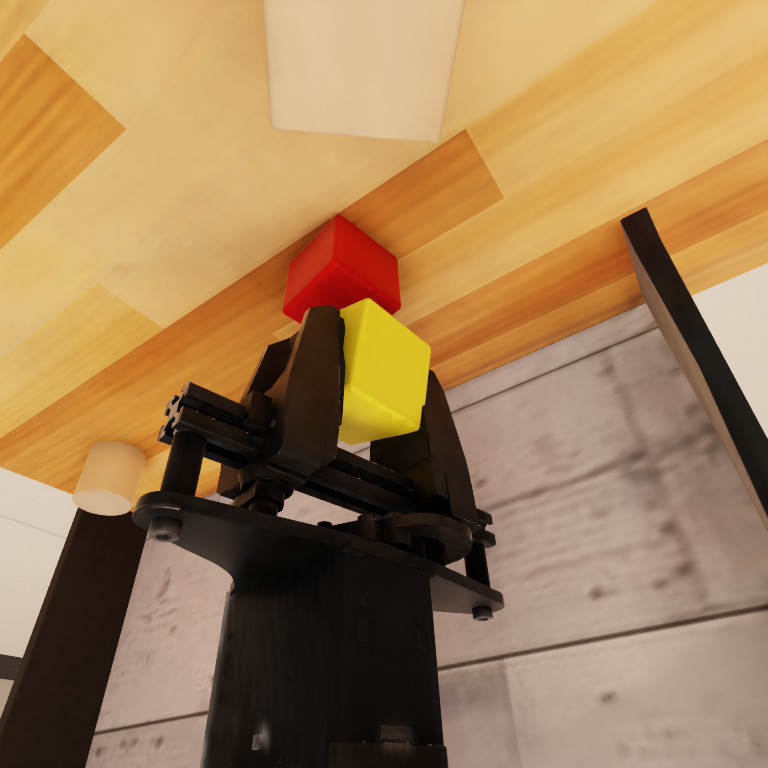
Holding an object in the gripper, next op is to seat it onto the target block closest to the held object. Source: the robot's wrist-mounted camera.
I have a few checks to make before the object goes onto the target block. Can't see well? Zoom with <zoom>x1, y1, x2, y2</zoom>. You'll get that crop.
<zoom>290, 150, 600, 460</zoom>
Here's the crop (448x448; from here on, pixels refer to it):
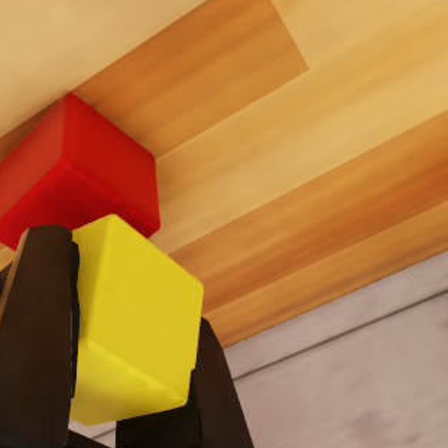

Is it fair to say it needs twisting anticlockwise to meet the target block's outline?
Yes

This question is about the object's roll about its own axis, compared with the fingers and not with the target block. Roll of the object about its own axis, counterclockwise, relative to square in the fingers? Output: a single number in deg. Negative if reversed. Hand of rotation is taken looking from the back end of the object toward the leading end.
-6.4

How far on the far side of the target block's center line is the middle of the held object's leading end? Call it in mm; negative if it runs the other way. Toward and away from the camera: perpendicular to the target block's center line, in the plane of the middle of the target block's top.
-5.9

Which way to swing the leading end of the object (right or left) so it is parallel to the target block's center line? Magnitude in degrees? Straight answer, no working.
9.3° left

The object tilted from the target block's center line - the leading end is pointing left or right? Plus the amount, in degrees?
9.3° right

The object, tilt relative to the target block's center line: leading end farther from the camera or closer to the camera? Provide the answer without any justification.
closer

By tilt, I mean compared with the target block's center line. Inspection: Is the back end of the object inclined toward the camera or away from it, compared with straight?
The back end is inclined 12.7° away from the camera.

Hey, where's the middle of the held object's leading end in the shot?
[110, 268]

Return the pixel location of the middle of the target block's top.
[74, 233]

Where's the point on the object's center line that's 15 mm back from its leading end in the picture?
[99, 329]

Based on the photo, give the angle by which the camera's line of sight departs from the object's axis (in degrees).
57.6

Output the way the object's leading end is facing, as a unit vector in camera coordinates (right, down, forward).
[0.13, -0.88, 0.46]

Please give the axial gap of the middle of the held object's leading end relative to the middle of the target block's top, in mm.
17.4

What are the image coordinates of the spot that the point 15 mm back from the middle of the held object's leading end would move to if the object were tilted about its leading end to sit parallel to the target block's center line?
[111, 320]

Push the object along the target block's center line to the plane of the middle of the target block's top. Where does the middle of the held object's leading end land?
[109, 214]
